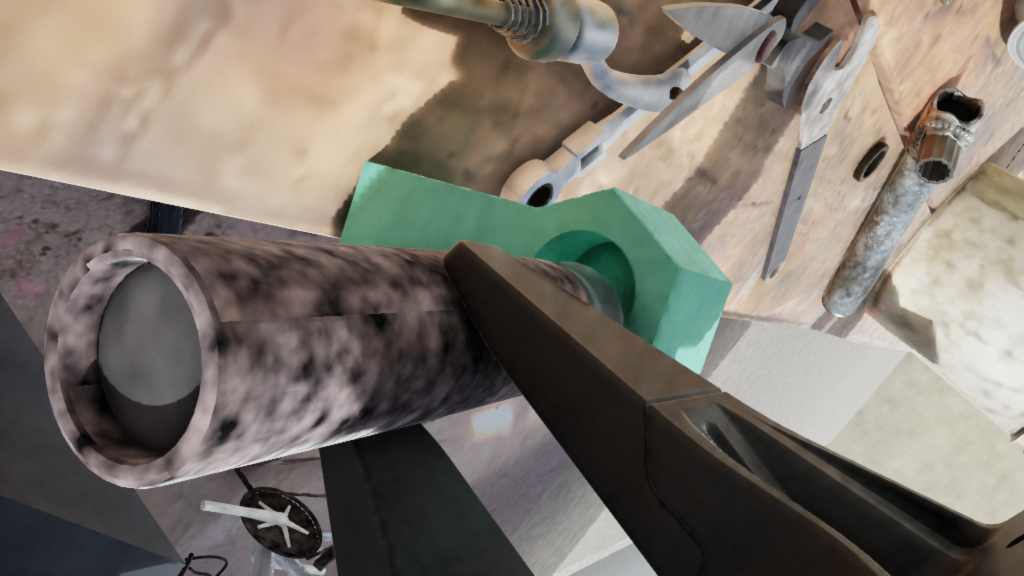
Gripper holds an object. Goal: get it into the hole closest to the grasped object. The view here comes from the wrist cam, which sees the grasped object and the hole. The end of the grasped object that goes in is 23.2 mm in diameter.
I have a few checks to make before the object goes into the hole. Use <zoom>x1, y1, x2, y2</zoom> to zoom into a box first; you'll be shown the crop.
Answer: <zoom>220, 80, 690, 550</zoom>
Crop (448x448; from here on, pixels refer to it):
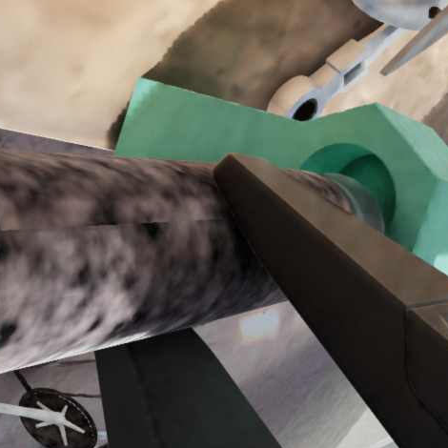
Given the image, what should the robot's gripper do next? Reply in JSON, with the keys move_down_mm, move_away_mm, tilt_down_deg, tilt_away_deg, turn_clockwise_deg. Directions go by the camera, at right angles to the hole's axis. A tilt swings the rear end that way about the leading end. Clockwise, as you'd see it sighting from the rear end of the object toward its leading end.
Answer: {"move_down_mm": -6.1, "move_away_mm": 0.9, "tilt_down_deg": -4, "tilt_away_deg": 2, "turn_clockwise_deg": 0}
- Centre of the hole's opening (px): (341, 200)
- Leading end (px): (333, 229)
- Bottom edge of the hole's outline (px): (333, 257)
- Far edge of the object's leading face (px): (283, 221)
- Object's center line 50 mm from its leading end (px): (196, 239)
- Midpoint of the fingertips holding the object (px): (169, 231)
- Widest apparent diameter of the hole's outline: 115 px
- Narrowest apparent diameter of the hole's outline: 105 px
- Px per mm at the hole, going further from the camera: 4.4
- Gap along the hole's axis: 3.6 mm
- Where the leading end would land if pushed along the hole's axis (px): (340, 229)
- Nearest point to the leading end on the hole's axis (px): (333, 198)
